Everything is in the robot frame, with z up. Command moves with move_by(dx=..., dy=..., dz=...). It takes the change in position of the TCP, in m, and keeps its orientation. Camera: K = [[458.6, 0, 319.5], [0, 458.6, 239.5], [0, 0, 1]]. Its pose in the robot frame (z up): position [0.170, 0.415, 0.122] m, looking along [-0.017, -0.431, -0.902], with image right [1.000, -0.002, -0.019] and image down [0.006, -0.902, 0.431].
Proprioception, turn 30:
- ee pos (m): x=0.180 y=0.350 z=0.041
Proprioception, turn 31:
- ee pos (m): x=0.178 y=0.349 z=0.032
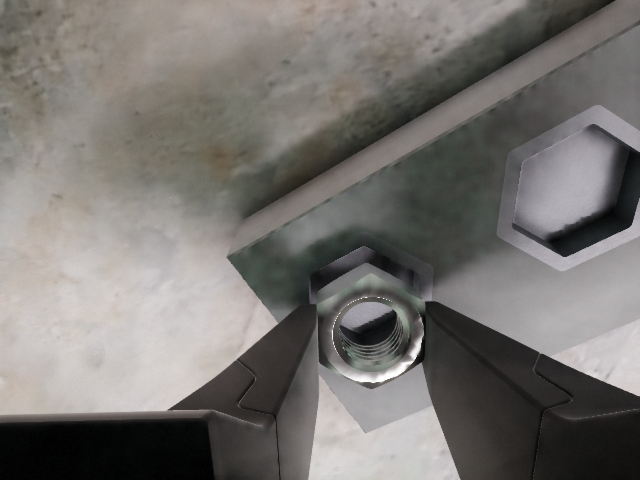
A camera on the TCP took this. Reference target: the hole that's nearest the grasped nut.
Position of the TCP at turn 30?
x=0.180 y=0.350 z=0.041

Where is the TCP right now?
x=0.178 y=0.349 z=0.032

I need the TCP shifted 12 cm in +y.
move_by(dx=0.000, dy=0.120, dz=0.000)
